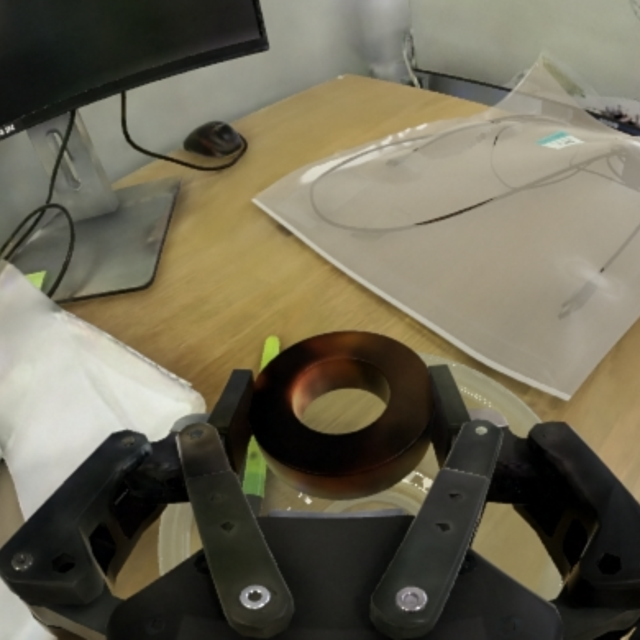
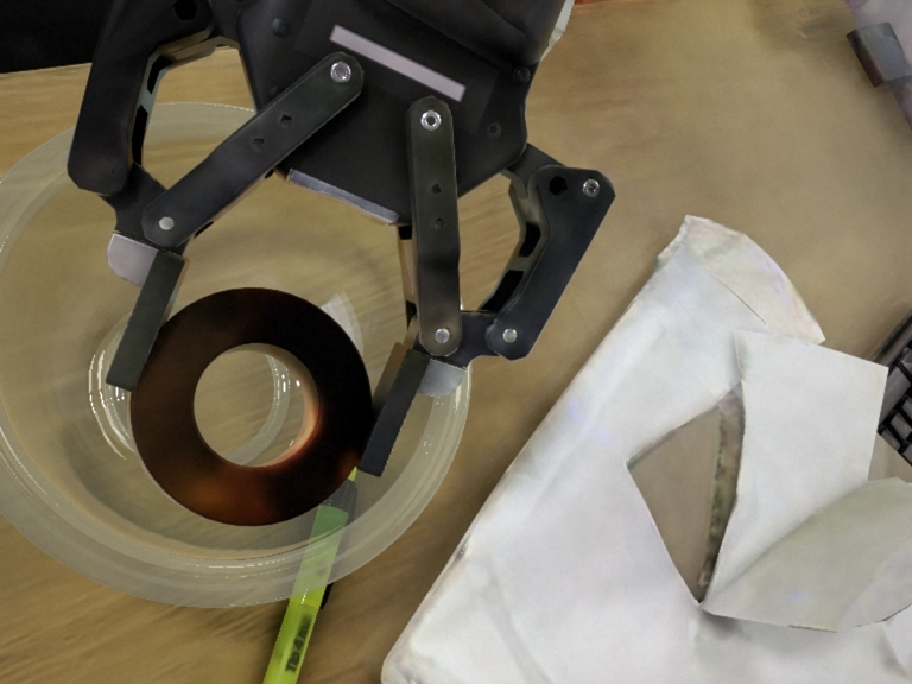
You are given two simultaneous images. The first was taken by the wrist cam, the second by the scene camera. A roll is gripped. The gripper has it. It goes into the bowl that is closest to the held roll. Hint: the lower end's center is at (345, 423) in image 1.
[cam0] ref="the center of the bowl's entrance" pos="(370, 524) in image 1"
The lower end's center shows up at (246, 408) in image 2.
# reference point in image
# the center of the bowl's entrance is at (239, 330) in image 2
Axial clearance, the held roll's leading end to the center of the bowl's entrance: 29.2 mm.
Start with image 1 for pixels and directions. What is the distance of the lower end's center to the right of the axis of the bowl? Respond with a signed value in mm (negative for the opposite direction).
-0.9
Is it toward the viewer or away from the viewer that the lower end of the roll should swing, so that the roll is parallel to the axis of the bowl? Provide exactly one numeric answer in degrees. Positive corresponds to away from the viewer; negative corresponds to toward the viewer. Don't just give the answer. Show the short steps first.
If it were straight, the roll would be seen about 27° from end-on
It's seen about 36° from end-on
Its back end leans 36 - 27 = 9° away from the viewer, so its lower end points toward the viewer
So: 9
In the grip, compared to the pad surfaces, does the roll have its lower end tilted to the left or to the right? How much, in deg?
5° right
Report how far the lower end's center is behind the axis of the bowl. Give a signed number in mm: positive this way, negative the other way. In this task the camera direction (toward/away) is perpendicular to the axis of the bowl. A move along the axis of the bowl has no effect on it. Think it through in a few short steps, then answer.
Image 1: lower end at (345, 423), bowl at (370, 524)
Image 2: lower end at (246, 408), bowl at (239, 330)
Let g be the gap along the axis, d the offset away from image 1's camera, and s the offset to the right in image 1
s ≈ -0.9 mm
In image 1 it looks 39.5 mm out along the axis: 0.23 g + 0.97 d + 0.01 s = 39.5
In image 2 it looks -17.1 mm out along the axis: 0.37 g - 0.84 d - 0.41 s = -17.1
Solving: g = 29.4 mm, d = 33.8 mm
So: 33.8
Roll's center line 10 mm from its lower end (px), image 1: (342, 408)
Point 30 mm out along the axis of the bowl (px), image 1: (366, 505)
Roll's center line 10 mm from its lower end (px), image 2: (253, 406)
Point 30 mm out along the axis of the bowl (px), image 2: (262, 302)
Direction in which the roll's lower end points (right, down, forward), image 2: [-0.42, 0.13, 0.90]
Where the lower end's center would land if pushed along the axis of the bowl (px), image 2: (225, 427)
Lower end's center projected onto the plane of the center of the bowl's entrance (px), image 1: (351, 452)
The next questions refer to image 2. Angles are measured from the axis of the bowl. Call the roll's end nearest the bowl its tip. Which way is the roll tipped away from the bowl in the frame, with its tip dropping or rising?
rising
